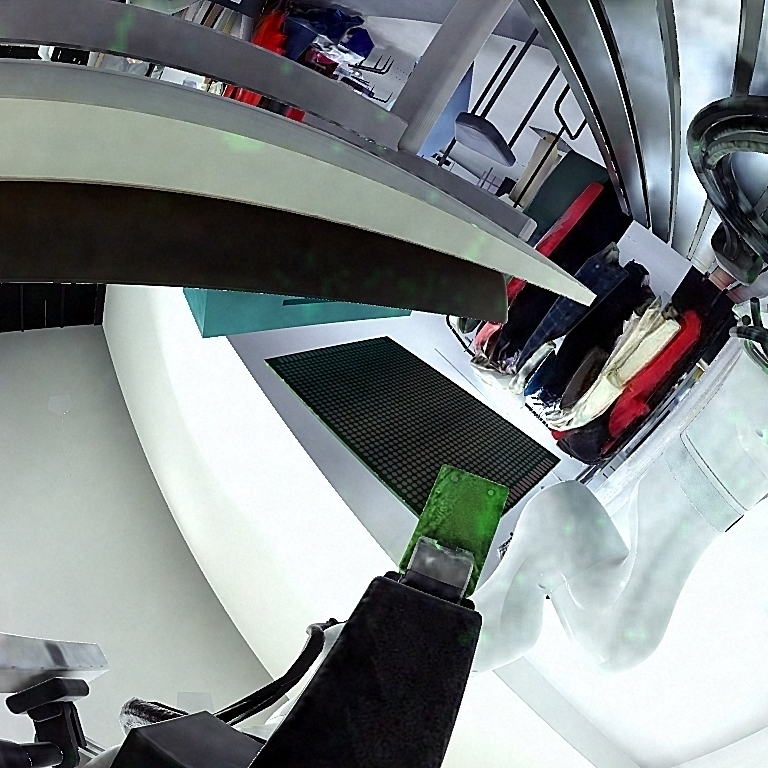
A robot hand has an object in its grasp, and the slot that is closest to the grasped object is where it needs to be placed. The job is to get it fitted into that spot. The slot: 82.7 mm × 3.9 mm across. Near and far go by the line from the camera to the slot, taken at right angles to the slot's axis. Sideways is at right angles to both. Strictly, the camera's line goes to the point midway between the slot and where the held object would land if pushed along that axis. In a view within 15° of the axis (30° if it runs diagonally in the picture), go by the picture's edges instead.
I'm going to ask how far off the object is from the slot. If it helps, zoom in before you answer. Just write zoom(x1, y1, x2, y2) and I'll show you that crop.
zoom(140, 200, 610, 670)
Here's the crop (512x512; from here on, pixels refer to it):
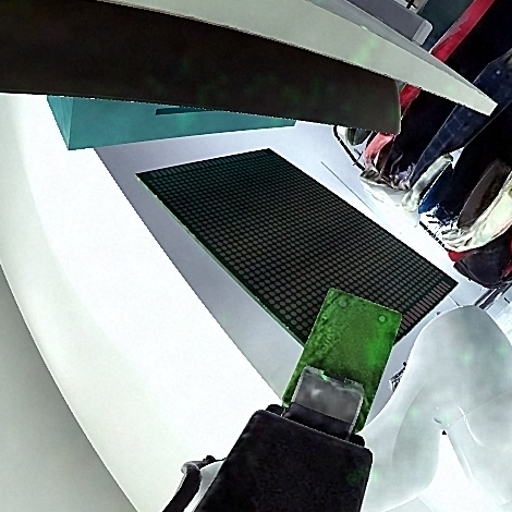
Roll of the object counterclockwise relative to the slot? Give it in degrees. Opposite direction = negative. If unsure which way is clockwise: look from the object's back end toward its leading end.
0
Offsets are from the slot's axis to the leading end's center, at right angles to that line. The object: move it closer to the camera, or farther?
Farther
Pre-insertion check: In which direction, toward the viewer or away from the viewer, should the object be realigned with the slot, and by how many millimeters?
Away from the viewer, 17 mm
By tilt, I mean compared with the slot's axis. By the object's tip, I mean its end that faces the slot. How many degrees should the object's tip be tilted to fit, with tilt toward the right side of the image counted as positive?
10°
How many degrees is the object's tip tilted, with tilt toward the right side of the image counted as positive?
-10°
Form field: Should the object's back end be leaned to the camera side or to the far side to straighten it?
The back end should be leaned 5° to the far side.
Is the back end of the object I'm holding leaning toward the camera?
Yes.
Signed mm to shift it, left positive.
-23 mm
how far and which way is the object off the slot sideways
23 mm left
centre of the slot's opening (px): x=221, y=107
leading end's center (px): x=209, y=160
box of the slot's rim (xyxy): [155, 102, 276, 115]
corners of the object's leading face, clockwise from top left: x=135, y=173, x=269, y=147, x=268, y=150, x=134, y=176
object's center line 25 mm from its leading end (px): x=241, y=186
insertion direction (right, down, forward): [-0.57, -0.67, 0.48]
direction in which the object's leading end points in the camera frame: [-0.66, -0.52, 0.54]
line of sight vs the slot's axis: 48°
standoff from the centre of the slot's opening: 36 mm
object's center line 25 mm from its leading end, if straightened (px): x=236, y=194
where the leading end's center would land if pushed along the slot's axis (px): x=176, y=118
